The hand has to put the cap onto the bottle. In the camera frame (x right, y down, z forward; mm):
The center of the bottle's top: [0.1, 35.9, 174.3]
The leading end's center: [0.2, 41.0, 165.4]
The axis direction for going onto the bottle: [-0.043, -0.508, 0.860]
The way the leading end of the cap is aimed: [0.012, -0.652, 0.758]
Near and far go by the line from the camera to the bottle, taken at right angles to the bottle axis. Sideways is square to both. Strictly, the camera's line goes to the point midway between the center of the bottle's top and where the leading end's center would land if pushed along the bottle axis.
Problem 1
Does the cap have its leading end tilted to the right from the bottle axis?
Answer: yes

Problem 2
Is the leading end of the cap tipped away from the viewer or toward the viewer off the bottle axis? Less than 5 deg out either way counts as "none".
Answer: toward

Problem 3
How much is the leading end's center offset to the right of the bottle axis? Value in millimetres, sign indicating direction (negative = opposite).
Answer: -0.3
